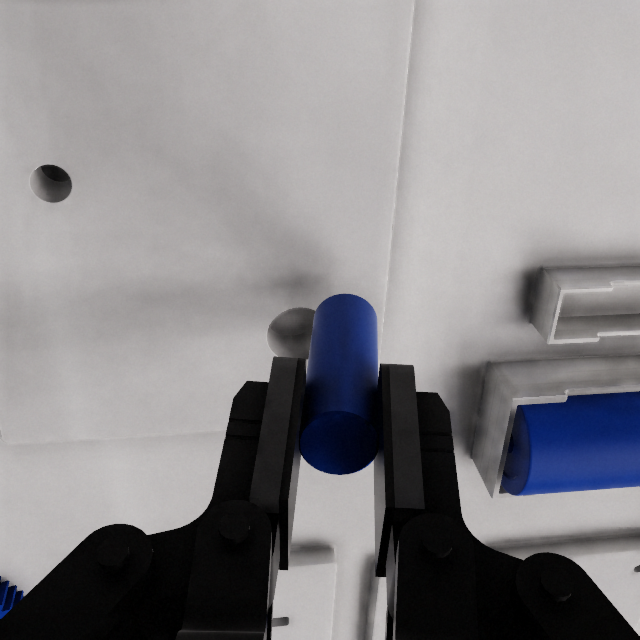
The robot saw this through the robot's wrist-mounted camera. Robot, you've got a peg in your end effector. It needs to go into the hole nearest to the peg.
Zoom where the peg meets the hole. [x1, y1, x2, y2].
[240, 180, 540, 480]
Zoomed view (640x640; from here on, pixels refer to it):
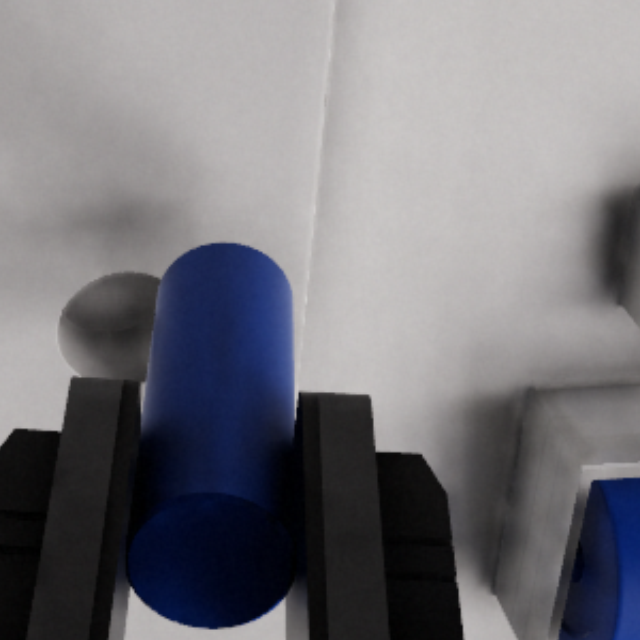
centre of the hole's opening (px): (124, 330)
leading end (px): (225, 300)
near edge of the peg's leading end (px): (209, 241)
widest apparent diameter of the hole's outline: 133 px
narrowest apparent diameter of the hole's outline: 112 px
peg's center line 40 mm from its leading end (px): (213, 506)
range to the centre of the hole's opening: 20.6 cm
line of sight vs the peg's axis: 30 deg
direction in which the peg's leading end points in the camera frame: [0.06, -0.50, 0.87]
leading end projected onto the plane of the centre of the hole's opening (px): (207, 252)

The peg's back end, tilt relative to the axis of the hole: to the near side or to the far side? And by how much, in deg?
near side, 4 deg

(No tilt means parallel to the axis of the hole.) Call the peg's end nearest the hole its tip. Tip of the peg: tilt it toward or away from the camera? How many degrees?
Toward, 4°

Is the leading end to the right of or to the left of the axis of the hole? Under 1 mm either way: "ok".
right

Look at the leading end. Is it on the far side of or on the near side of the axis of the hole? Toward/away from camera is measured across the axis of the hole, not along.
near side
